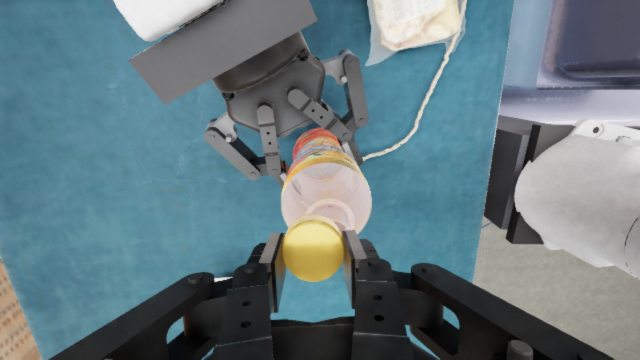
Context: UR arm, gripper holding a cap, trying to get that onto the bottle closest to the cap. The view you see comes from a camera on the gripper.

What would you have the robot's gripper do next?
Tilt the cap's tail end 16° away from the viewer, pivoting on its leading end. Move the cap 10 mm to the right and 3 mm away from the viewer. Then push it straight on.

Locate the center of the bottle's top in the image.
(330, 238)

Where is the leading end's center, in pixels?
(313, 241)

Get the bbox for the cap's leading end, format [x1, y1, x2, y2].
[284, 213, 341, 269]

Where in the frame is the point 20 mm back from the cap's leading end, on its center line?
(313, 251)

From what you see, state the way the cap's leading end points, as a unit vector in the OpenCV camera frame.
[-0.03, -0.03, 1.00]

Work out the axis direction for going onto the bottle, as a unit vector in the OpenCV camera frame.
[-0.02, -0.31, 0.95]

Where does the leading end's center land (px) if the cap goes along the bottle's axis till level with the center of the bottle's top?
(313, 235)

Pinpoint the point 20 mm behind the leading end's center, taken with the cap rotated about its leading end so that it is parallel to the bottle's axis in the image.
(313, 262)
